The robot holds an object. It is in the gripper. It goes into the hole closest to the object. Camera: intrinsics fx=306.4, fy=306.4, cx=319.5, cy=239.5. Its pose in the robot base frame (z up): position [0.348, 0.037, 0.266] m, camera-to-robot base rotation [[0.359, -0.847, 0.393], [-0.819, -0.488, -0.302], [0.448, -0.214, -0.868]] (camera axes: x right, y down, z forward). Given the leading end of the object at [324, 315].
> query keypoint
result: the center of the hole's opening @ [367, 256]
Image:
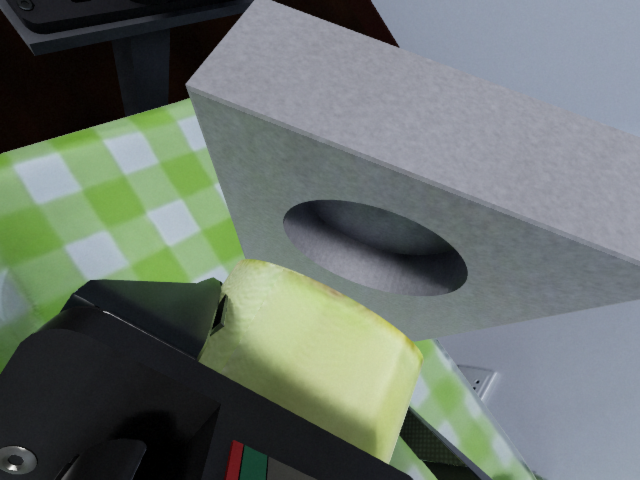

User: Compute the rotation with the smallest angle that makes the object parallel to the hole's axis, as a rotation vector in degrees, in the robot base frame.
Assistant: [0, 2, 6]

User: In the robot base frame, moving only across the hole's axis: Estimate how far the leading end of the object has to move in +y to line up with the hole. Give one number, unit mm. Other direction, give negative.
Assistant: -10.0

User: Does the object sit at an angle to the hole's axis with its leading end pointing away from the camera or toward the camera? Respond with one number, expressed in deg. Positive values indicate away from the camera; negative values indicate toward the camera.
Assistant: 1

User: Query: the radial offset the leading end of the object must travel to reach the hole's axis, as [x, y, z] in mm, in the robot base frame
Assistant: [0.0, -10.0, 0.5]

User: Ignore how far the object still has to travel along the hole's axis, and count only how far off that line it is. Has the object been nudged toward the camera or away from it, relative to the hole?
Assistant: Toward it

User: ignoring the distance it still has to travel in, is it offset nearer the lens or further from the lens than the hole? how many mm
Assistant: nearer the lens, 4.2 mm

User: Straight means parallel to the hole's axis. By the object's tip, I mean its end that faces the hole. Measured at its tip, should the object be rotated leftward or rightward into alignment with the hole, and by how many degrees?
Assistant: Leftward, 6°

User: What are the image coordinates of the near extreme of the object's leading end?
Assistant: [329, 286]

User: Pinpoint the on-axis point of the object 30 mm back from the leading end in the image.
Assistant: [288, 385]

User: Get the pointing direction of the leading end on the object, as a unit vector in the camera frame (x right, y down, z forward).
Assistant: [0.46, -0.80, 0.39]

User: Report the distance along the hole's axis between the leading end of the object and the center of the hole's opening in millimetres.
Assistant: 33.5 mm

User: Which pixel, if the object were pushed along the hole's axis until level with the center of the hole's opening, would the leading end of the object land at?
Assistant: [350, 246]

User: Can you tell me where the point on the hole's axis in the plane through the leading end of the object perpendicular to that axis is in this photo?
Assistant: [343, 324]
